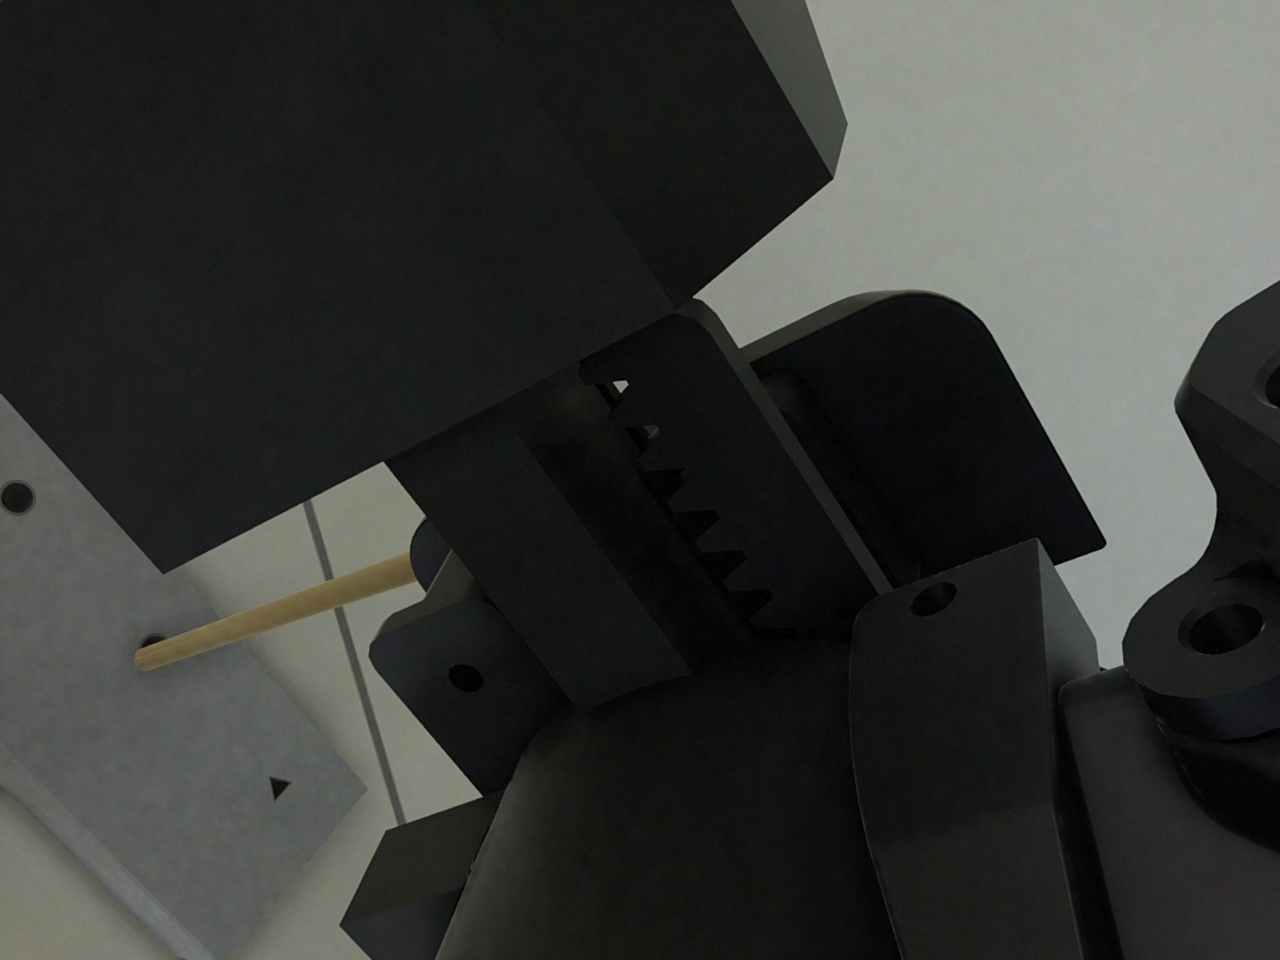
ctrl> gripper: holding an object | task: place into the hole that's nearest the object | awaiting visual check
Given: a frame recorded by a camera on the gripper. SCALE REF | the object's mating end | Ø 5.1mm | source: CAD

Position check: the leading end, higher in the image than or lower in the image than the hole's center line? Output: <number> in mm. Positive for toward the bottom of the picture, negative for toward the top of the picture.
2.0

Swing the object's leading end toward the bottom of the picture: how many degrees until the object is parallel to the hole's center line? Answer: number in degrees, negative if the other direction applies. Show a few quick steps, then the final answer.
Leading end at (142, 660)
50 mm back along its center line: (281, 612)
If it were straight, that would be at (253, 653)
The difference has a component of 39.6 px toward the top of the picture
At about 5.12 px/mm, that's 39.6 / 5.12 = 7.7 mm
Its rear end leans asin(7.7 / 50) = 9° that way, so its leading end points toward the bottom of the picture
Answer: -9

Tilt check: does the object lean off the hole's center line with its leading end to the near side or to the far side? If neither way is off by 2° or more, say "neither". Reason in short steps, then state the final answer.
If it were straight, the object would be seen about 24° from end-on
It's seen about 33° from end-on
Its rear end leans 33 - 24 = 9° to the far side, so its leading end points to the near side
Answer: Near side

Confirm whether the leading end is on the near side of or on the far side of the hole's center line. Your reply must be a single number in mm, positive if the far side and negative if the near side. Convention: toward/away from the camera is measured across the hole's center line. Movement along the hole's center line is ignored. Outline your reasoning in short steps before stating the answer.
Leading end at (142, 660), hole at (155, 650)
Gap along the axis ≈ 9.6 mm
Pushed straight in, it lands at (124, 661)
Its miss has a component of 30.8 px to the near side
Scale that way ≈ 4.31 px/mm
Offset = 30.8 / 4.31 = 7.1 mm
Answer: -7.1
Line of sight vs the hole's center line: 24°
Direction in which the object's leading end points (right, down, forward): [-0.77, 0.27, 0.58]
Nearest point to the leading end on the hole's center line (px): (173, 648)
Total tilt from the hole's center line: 12°
